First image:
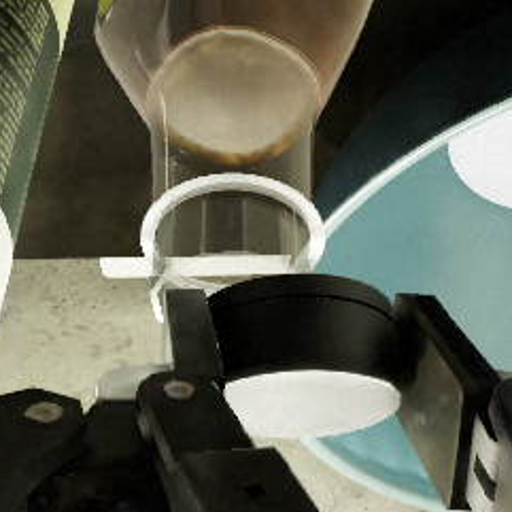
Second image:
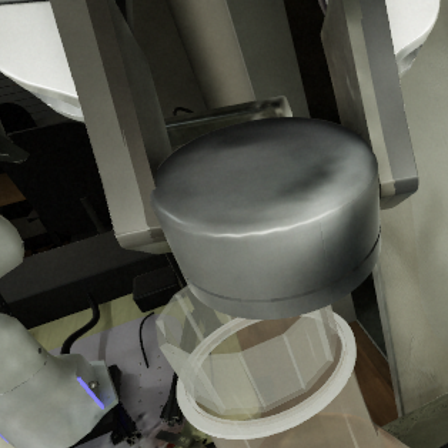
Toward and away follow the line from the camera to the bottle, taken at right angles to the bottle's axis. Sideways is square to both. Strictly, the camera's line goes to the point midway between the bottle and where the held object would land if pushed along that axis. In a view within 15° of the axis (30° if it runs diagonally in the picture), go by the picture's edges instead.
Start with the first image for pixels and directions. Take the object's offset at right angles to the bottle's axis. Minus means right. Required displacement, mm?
11.6 mm
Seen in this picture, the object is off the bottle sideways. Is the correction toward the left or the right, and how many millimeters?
Toward the left, 11.6 mm
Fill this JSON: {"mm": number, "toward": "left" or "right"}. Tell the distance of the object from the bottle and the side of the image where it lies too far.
{"mm": 11.6, "toward": "right"}
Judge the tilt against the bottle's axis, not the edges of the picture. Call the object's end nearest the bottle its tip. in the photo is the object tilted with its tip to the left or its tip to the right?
left
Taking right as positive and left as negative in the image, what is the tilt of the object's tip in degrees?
-2.9°
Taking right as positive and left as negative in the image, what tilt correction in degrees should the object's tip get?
2.9°
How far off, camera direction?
3.1 mm too close to the camera.
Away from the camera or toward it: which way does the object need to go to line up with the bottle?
away
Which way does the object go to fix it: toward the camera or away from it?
Away from the camera, 3.1 mm.
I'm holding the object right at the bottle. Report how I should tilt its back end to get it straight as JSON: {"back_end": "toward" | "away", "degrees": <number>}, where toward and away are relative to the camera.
{"back_end": "toward", "degrees": 11.0}
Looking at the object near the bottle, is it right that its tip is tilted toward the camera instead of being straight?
Yes
